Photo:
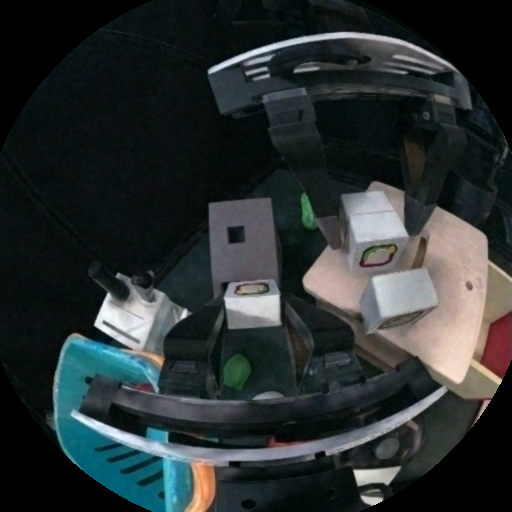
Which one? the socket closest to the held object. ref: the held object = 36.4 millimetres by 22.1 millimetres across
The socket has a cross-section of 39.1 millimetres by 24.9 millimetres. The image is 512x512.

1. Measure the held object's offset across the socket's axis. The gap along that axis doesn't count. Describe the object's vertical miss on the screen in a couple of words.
Too far up
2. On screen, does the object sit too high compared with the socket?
Yes
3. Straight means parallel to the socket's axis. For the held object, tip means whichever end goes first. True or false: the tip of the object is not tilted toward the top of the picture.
False
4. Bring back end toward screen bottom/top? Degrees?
Toward screen top, 13°
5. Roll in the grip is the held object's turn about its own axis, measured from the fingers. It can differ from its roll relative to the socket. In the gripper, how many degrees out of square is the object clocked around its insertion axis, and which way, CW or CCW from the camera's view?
3° CCW
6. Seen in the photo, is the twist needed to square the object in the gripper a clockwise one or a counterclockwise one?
It's a clockwise twist.
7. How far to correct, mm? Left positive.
13 mm
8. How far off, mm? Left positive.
-13 mm
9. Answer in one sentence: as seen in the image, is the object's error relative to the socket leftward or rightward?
Its error is rightward.
